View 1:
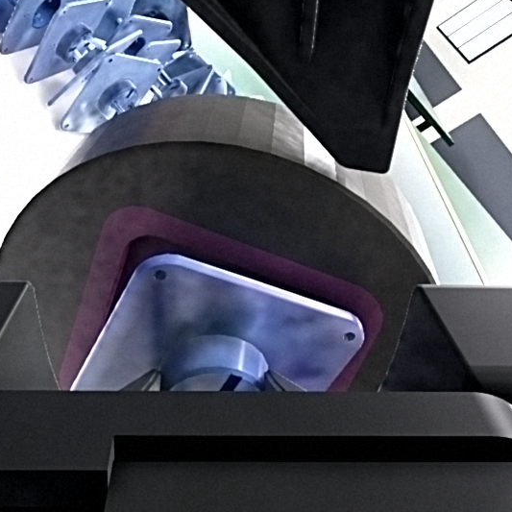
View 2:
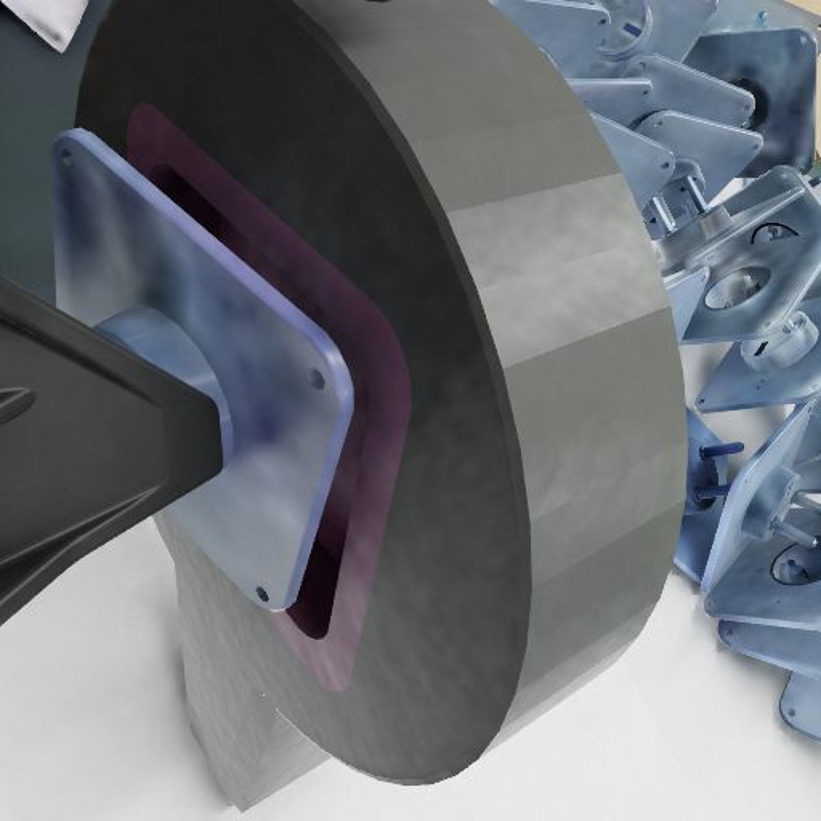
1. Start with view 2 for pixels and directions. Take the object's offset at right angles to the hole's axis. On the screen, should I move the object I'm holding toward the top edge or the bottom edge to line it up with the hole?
bottom
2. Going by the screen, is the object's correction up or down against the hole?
The correction is down on the screen.
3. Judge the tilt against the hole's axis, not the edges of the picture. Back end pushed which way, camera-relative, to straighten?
Away from the camera.
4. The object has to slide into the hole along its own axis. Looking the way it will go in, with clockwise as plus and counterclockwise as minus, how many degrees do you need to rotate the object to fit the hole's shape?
-8°
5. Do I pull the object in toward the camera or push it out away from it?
Push it out away from the camera, 6.6 mm.
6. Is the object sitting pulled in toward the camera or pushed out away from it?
Pulled in toward the camera, 6.6 mm.
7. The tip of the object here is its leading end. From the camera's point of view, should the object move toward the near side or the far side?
Toward the far side.
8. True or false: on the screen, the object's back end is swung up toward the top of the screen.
False
